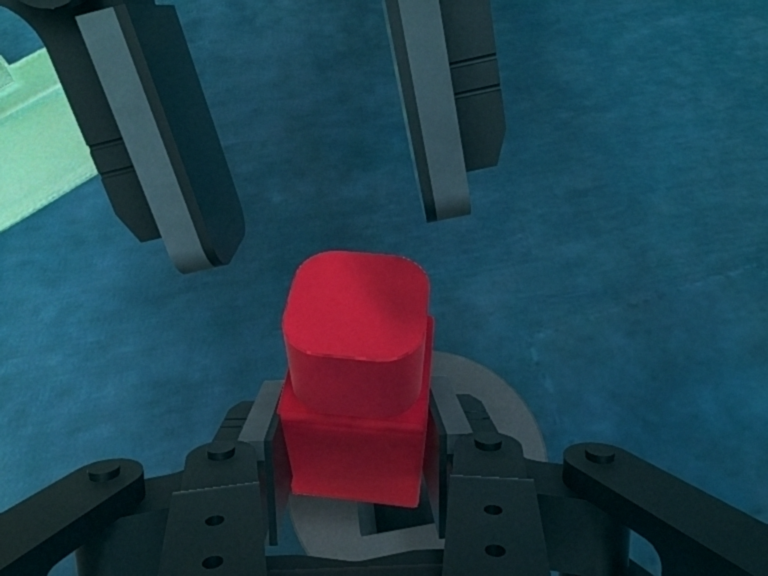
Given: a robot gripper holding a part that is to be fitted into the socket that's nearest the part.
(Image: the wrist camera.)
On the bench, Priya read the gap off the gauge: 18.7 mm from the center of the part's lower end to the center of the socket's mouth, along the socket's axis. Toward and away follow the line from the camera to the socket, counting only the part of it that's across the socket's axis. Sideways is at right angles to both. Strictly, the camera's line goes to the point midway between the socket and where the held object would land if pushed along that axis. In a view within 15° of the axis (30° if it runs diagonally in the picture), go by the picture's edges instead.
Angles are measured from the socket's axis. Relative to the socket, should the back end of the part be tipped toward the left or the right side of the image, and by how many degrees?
Toward the left side, 12 degrees
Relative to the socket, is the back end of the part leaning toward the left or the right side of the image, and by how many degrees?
Toward the right side, 12 degrees
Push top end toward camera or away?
toward
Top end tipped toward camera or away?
away
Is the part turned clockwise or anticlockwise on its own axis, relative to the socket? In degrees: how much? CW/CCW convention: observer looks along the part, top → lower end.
13° clockwise
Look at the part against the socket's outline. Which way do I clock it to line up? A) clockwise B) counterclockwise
B
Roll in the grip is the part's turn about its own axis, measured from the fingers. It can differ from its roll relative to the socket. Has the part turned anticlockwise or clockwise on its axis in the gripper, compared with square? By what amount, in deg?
9° clockwise
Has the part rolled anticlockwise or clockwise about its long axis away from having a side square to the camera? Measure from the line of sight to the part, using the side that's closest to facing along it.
clockwise
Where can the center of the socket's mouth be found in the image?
(413,464)
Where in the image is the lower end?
(362,444)
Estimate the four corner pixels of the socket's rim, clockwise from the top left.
(348,420), (460,398), (486,513), (360,536)
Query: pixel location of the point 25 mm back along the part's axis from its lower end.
(361,392)
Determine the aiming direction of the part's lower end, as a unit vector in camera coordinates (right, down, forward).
[-0.01, 0.67, 0.74]
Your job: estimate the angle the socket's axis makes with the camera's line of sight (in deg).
21
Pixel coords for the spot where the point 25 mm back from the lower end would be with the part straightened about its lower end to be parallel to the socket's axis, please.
(341,404)
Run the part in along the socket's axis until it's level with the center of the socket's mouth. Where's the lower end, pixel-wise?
(375,469)
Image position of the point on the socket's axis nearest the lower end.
(403,438)
